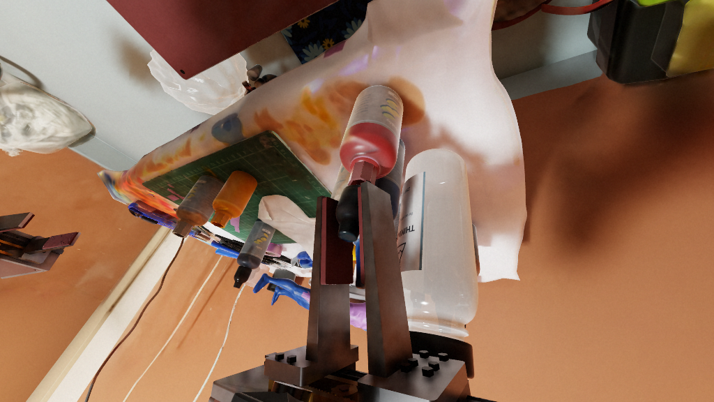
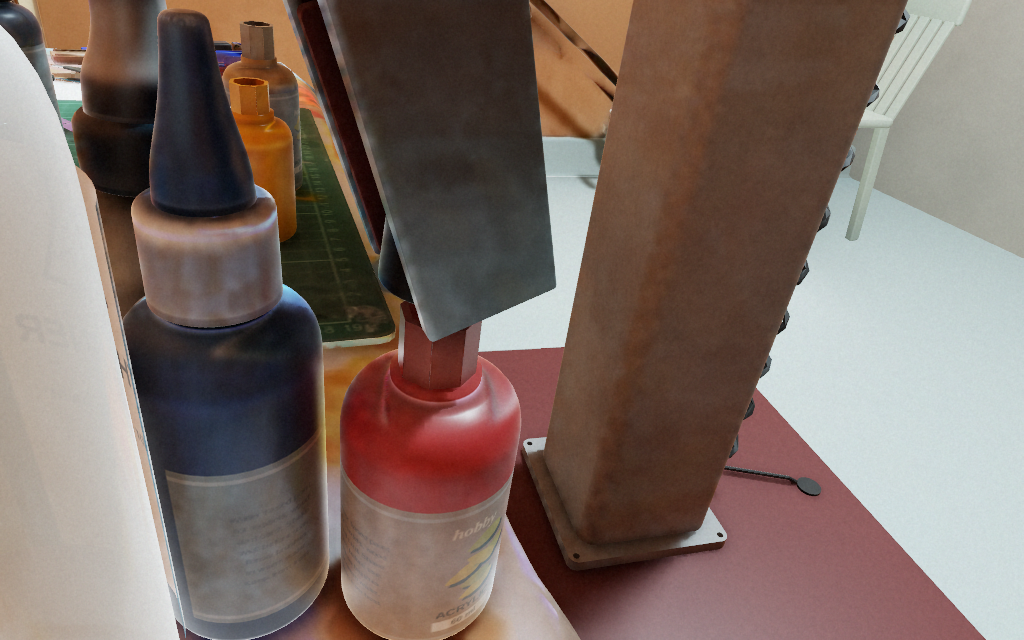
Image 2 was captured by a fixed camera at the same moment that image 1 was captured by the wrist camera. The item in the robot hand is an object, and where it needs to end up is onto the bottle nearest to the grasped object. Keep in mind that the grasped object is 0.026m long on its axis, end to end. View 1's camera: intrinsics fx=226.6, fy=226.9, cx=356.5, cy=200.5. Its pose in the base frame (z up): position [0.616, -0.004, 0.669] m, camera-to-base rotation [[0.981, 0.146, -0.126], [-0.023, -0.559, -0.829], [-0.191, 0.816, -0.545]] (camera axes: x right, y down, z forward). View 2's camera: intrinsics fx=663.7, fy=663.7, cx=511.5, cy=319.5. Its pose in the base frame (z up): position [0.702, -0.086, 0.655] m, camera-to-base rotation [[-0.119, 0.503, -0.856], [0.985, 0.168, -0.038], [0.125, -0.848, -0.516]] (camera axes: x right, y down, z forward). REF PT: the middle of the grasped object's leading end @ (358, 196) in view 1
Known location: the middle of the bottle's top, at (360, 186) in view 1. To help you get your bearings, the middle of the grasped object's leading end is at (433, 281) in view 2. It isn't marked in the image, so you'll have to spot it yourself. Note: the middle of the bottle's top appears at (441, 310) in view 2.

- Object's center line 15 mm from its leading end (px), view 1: (352, 218)
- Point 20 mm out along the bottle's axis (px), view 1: (353, 217)
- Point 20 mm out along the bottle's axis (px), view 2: (450, 205)
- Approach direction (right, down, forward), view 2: [-0.12, 0.85, 0.52]
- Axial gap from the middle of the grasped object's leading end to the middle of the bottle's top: 5.5 mm
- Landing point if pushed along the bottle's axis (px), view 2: (431, 308)
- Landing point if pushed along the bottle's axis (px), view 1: (360, 188)
